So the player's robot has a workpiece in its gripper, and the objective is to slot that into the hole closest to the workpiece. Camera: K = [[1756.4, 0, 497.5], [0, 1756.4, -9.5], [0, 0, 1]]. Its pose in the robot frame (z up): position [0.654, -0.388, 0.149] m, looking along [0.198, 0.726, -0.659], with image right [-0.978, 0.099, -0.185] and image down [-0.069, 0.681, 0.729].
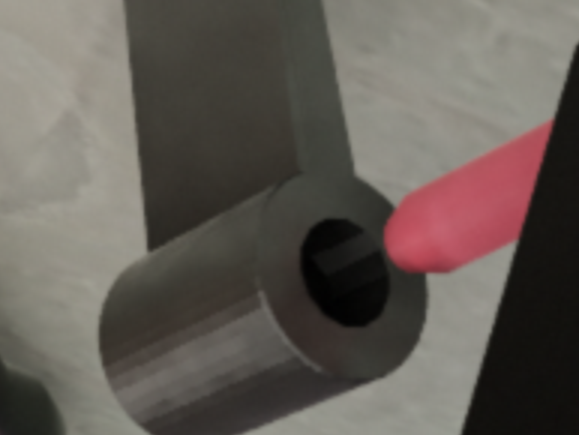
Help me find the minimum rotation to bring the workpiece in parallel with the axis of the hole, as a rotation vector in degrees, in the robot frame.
[0, 0, 0]
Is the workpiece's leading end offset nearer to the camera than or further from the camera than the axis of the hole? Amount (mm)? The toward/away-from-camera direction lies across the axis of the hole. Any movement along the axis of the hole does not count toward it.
further, 4.7 mm
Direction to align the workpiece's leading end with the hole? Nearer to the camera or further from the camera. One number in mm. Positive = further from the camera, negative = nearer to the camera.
-4.7
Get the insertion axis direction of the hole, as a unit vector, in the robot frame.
[0.76, 0.65, 0.00]
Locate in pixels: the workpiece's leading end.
(407, 243)
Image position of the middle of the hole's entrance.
(345, 271)
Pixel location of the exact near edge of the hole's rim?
(306, 290)
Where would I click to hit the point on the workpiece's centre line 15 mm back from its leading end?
(498, 199)
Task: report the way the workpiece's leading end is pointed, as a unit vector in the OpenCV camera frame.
[-0.68, 0.40, 0.62]
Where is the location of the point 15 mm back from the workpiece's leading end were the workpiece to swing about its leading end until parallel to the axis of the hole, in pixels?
(497, 200)
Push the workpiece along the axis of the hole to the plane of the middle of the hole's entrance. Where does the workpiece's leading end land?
(373, 259)
